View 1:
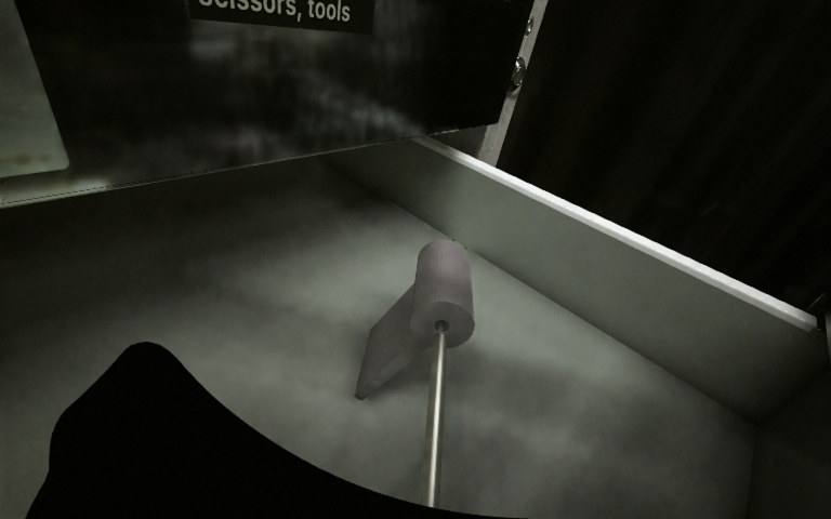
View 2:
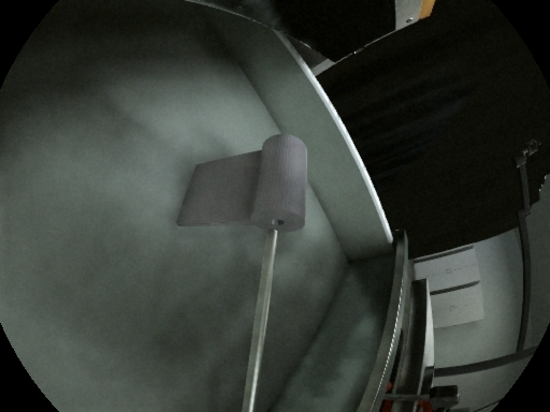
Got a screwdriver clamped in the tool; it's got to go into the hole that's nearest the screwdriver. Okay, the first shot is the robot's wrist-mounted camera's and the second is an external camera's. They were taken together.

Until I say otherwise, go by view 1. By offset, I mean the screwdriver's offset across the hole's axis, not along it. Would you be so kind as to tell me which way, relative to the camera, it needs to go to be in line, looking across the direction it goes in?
Toward the camera
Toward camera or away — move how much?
2.0 mm toward the camera.
